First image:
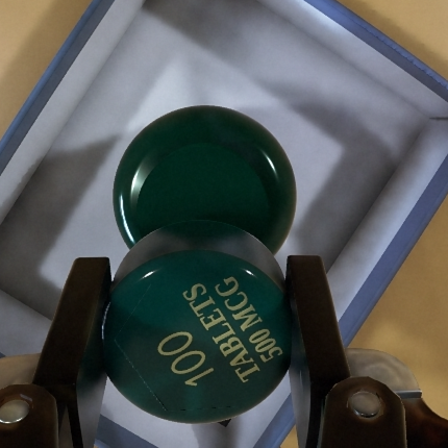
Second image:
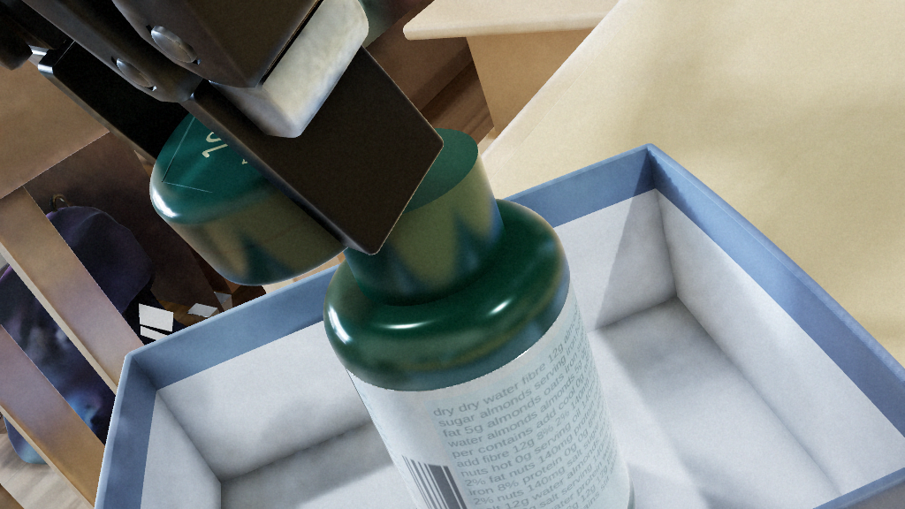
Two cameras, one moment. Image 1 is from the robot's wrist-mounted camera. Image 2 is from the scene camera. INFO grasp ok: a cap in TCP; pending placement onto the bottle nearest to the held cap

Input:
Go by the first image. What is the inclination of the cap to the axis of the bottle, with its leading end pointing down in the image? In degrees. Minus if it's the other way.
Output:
-13
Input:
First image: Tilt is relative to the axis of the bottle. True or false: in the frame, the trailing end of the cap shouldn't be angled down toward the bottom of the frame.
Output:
True
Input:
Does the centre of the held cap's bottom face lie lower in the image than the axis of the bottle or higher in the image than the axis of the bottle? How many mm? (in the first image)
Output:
18.7 mm lower
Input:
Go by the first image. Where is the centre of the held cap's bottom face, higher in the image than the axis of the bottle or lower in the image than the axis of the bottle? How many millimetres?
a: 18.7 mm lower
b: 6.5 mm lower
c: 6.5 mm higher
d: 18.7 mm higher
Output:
a
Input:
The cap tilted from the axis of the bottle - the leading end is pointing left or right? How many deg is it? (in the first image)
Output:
0 degrees
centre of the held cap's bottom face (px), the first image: (199, 299)
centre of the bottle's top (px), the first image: (202, 212)
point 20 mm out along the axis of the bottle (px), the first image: (200, 228)
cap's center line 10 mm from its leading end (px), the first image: (198, 324)
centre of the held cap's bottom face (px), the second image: (308, 196)
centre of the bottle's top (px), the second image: (398, 172)
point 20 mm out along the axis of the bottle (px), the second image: (359, 75)
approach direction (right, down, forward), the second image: [0.30, 0.78, 0.54]
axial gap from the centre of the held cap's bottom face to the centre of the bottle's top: 6.9 mm
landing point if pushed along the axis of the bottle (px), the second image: (323, 229)
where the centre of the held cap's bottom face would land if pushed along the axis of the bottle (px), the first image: (200, 291)
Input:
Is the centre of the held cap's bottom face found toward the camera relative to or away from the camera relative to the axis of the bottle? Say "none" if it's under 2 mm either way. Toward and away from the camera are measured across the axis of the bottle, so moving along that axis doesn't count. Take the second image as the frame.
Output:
toward
